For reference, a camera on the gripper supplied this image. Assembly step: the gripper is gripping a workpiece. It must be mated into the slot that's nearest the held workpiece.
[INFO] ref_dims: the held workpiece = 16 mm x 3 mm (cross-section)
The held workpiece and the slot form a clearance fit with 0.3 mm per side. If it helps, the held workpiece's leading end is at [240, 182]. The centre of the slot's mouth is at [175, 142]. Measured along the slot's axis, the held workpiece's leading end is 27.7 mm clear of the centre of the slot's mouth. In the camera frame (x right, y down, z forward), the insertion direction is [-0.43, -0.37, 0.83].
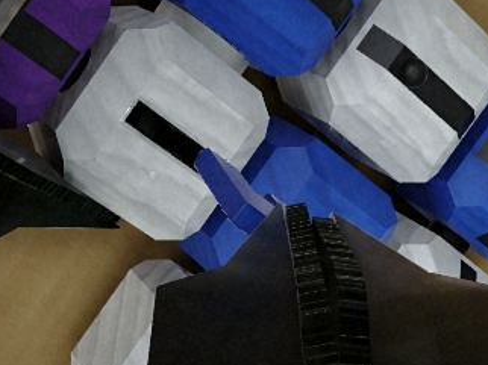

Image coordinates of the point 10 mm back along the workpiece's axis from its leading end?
[260, 209]

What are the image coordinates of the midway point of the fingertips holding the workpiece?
[300, 235]

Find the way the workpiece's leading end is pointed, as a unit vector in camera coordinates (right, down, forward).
[-0.29, -0.45, 0.84]

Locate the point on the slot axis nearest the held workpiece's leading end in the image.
[245, 191]

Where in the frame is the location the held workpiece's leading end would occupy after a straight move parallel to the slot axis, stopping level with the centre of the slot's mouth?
[170, 133]

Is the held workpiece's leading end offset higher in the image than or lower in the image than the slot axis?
Higher

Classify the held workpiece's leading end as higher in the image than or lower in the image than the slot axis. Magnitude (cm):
Higher, 0.14 cm

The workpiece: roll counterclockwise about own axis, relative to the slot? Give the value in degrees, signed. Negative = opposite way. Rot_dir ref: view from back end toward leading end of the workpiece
0

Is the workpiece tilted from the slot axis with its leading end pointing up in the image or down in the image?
Up

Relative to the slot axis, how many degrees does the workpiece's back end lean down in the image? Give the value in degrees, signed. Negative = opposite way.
4

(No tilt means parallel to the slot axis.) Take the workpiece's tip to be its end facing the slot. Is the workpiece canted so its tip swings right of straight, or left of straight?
Right

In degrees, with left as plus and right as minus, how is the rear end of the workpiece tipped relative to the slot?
+8°

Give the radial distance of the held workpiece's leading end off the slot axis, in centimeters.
0.15 cm
